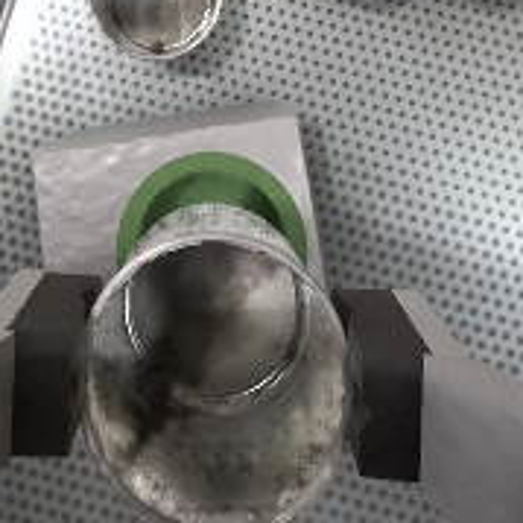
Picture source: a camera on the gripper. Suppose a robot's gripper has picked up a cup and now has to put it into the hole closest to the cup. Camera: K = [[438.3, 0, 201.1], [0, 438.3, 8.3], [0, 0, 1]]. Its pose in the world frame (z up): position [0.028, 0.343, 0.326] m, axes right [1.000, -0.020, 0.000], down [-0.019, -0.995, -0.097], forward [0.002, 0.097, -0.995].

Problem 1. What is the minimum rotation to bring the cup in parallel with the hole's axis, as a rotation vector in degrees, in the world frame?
[2, 1, 0]
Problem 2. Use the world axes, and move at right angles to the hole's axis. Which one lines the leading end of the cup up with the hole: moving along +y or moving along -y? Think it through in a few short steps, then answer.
Move right ≈ 0.2 mm, along [1.00, 0.03, 0.00]
Move farther from the camera ≈ 2.4 mm, along [0.03, -1.00, 0.00]
y: 0.2 × 0.03 + 2.4 × -1.0 = -2.4 mm
Final answer: -y
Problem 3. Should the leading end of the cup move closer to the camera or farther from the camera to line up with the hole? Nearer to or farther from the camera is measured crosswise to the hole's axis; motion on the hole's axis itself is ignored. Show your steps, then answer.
Leading end at [213, 300], hole at [211, 249]
Gap along the axis ≈ 28.7 mm
Pushed straight in, it lands at [210, 240]
Its miss has a component of 9.3 px closer to the camera
Scale that way ≈ 3.86 px/mm
Offset = 9.3 / 3.86 = 2.4 mm
Final answer: Farther
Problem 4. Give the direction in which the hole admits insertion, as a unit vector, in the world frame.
[0.00, 0.00, -1.00]
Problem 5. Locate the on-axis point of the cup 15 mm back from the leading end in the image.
[213, 345]
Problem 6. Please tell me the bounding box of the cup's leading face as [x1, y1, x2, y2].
[119, 202, 306, 403]
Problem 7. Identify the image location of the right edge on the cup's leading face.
[307, 295]
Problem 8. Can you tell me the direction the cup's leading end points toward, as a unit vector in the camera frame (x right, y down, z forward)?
[0.02, 0.14, 0.99]
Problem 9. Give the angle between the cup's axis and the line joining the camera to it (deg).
26
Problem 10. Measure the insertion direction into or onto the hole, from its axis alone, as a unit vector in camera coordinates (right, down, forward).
[0.00, 0.10, 1.00]
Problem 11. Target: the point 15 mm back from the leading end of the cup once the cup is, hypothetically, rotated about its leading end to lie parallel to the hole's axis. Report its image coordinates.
[215, 349]
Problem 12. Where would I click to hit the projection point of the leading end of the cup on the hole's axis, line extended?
[214, 312]
